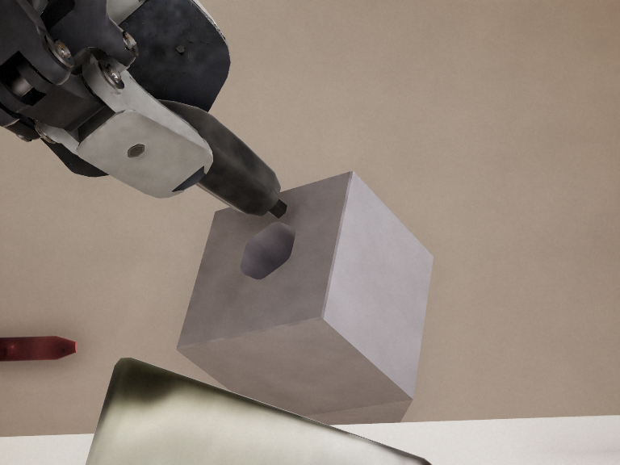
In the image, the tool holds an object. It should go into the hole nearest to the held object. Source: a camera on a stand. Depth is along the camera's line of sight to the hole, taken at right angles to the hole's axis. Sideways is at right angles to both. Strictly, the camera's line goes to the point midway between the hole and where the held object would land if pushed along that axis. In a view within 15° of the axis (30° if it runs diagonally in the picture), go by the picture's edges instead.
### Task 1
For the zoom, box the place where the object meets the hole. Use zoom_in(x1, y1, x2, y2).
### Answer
zoom_in(140, 80, 380, 320)
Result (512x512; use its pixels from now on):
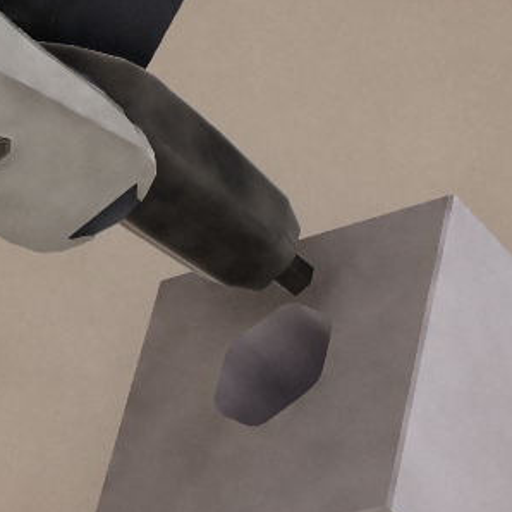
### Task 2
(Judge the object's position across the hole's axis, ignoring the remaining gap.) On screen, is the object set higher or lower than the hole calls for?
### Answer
higher
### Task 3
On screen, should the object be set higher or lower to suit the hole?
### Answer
lower
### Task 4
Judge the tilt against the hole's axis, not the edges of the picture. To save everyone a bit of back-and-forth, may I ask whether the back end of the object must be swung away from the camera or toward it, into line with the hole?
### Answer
Toward
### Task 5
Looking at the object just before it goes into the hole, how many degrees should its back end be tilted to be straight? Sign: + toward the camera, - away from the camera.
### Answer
+2°
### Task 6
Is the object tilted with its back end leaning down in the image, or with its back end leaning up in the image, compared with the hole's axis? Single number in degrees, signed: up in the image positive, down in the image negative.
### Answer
-5
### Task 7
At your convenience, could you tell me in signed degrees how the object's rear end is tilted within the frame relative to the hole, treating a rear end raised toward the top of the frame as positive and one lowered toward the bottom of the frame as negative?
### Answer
-5°
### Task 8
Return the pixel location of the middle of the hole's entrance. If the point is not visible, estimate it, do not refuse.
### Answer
[272, 363]
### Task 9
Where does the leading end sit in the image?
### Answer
[299, 279]
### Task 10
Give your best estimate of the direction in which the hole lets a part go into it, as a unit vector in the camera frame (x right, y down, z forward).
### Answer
[0.57, 0.55, 0.61]
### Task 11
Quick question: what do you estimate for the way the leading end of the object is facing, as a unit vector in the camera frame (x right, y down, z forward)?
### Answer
[0.64, 0.50, 0.58]
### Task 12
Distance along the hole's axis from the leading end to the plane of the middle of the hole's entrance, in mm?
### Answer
2.7 mm
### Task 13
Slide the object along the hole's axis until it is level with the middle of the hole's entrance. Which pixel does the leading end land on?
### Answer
[310, 290]
